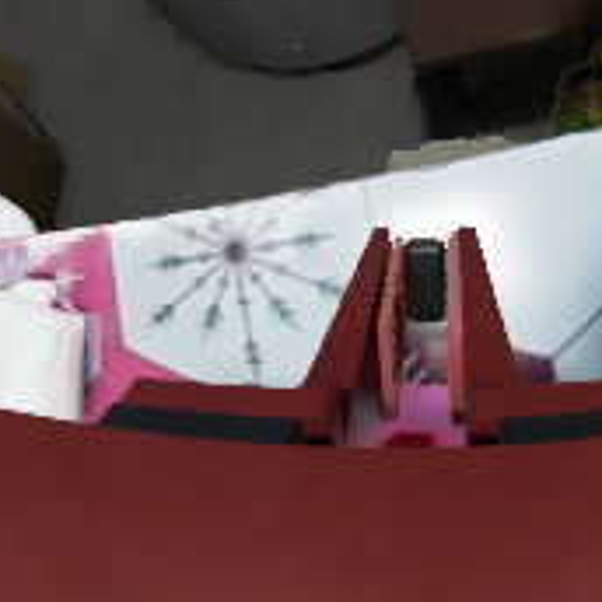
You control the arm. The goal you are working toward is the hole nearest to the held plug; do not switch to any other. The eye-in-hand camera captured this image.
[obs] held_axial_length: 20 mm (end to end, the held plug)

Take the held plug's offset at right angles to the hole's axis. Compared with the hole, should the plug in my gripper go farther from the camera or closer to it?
It should go farther from the camera.
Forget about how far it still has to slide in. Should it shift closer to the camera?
No
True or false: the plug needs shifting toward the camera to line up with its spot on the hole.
False
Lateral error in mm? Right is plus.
4.9 mm
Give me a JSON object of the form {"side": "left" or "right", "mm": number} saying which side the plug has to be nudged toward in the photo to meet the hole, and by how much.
{"side": "left", "mm": 4.9}
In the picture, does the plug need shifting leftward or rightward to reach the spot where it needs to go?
It needs shifting leftward.
